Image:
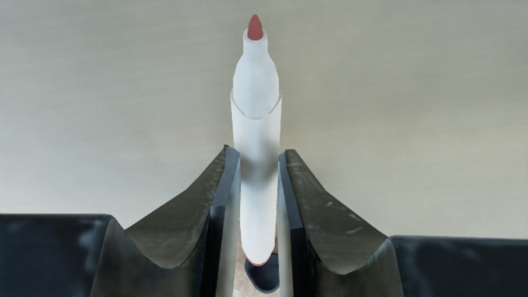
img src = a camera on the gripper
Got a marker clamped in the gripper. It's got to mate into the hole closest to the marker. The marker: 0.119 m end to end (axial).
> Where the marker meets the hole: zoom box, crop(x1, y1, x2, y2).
crop(200, 177, 320, 297)
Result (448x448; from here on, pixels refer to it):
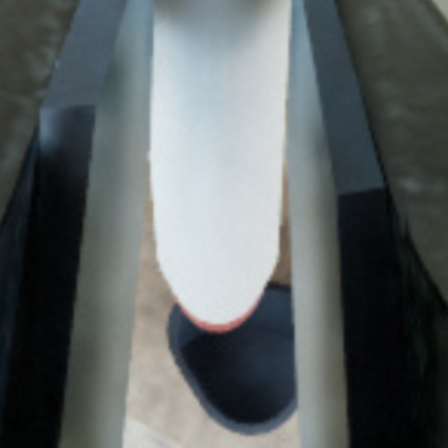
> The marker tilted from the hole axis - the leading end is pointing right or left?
right
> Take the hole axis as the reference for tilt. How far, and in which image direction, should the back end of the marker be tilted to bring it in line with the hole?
3.1° to the right
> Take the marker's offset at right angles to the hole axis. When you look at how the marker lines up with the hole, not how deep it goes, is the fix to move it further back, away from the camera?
No
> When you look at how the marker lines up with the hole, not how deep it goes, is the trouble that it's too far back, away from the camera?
Yes
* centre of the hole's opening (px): [248, 348]
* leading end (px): [218, 286]
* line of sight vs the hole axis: 20.8°
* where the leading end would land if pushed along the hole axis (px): [216, 300]
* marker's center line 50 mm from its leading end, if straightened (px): [247, 52]
